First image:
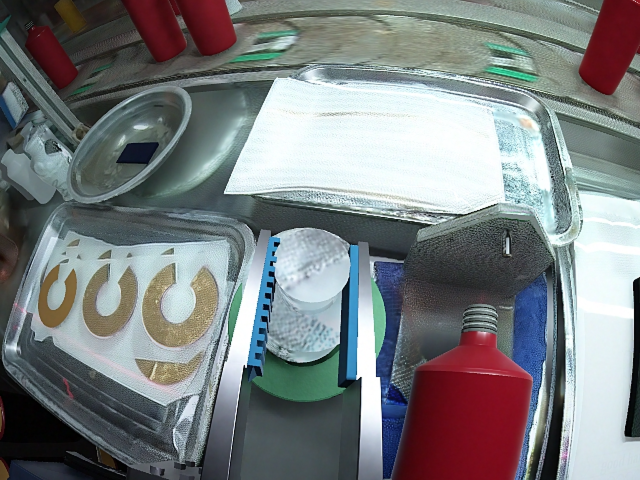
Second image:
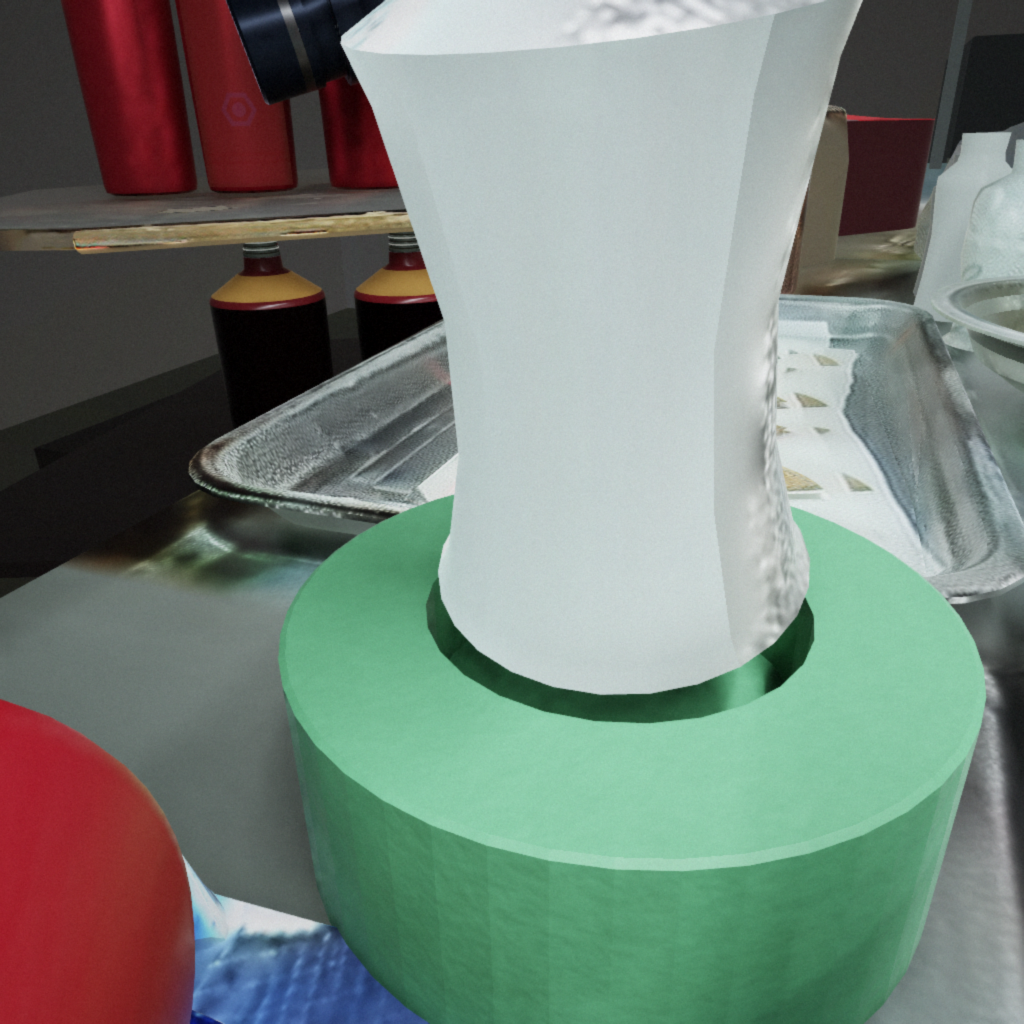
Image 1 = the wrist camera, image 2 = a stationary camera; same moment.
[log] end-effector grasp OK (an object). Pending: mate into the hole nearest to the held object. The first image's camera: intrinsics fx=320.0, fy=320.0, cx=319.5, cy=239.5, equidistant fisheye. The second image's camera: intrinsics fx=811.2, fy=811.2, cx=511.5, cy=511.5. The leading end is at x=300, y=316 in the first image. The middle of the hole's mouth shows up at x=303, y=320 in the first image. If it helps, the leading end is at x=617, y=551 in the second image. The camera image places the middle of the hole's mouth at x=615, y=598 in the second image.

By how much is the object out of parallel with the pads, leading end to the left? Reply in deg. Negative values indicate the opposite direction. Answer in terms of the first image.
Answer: 0
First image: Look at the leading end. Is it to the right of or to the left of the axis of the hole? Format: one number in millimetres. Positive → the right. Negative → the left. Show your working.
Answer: Leading end at x=300, y=316, hole at x=303, y=320
Gap along the axis ≈ 9.3 mm
Pushed straight in, it lands at x=303, y=319
Its miss has a component of 0.2 px to the left
Scale that way ≈ 1.41 px/mm
Offset = 0.2 / 1.41 = 0.1 mm
=> -0.1
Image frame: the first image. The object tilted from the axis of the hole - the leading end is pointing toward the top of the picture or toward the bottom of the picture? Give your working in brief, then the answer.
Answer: Leading end at x=300, y=316
50 mm back along its center line: x=303, y=301
If it were straight, that would be at x=282, y=295
The difference has a component of 5.3 px toward the bottom of the picture
At about 1.84 px/mm, that's 5.3 / 1.84 = 2.9 mm
Its upper end leans asin(2.9 / 50) = 3° that way, so its leading end points toward the top of the picture
=> up
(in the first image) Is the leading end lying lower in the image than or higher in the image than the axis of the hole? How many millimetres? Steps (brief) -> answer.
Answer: Leading end at x=300, y=316, hole at x=303, y=320
Gap along the axis ≈ 9.3 mm
Pushed straight in, it lands at x=303, y=319
Its miss has a component of 0.2 px toward the top of the picture
Scale that way ≈ 1.39 px/mm
Offset = 0.2 / 1.39 = 0.1 mm
=> higher, 0.1 mm
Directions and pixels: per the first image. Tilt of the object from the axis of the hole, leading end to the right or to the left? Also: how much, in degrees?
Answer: left, 13 degrees
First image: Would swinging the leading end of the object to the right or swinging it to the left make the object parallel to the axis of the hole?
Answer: right
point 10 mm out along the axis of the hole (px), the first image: x=300, y=316
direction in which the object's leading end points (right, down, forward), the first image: [-0.09, 0.39, 0.91]
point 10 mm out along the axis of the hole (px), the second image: x=617, y=547
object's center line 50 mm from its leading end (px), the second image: x=605, y=263
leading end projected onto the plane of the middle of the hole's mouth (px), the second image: x=616, y=598
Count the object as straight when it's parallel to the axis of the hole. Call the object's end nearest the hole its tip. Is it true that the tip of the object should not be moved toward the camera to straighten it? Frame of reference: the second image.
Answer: No
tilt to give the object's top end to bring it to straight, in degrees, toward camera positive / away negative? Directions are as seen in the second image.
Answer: -13°
